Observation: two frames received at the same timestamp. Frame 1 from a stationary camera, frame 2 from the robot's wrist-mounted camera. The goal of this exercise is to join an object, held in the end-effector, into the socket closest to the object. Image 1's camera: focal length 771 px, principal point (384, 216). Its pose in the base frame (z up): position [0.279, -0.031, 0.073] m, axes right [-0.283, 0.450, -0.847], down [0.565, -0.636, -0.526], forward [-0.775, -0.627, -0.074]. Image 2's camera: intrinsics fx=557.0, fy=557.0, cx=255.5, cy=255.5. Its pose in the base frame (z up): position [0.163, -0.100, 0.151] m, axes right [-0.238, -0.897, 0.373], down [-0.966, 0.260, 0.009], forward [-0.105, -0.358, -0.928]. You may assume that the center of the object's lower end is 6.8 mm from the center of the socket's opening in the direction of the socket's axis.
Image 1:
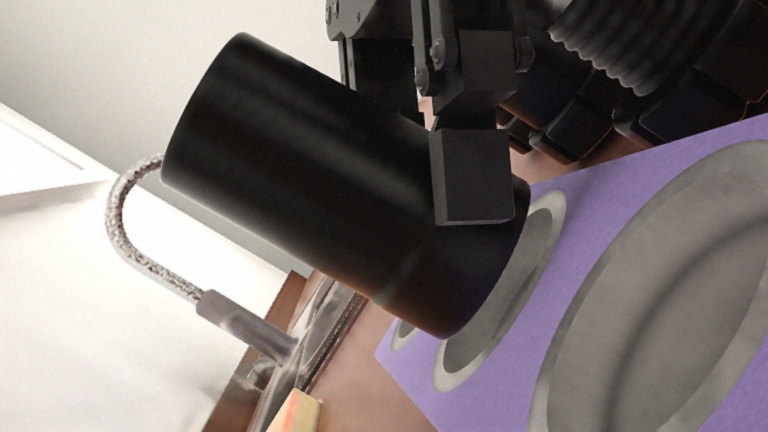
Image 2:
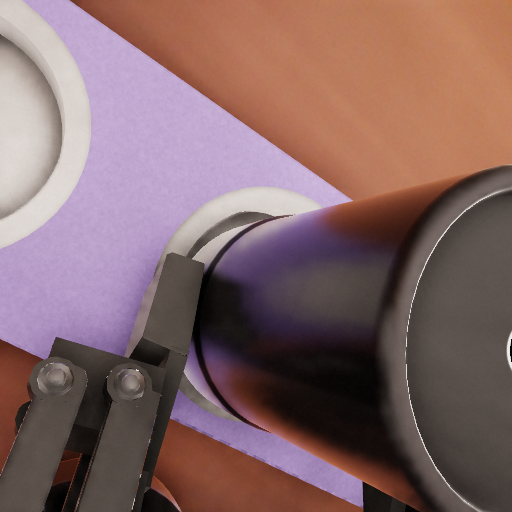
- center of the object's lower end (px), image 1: (482, 260)
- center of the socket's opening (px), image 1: (495, 289)
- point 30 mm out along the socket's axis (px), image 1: (390, 224)
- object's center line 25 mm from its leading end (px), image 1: (391, 210)
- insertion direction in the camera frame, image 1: [0.85, 0.53, 0.07]
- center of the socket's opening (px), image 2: (267, 304)
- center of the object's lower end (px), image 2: (263, 319)
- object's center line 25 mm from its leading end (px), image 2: (315, 325)
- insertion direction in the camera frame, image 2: [-0.37, -0.01, 0.93]
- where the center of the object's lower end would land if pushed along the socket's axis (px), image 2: (252, 315)
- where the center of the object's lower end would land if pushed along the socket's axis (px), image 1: (505, 274)
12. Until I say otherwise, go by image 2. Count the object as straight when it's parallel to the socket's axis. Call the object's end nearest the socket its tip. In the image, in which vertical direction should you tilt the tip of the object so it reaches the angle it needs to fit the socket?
Up
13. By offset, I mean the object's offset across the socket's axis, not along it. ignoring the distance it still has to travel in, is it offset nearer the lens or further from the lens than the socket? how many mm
nearer the lens, 3 mm
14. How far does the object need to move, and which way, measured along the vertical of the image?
3 mm toward the top
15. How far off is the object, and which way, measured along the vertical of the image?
3 mm toward the bottom
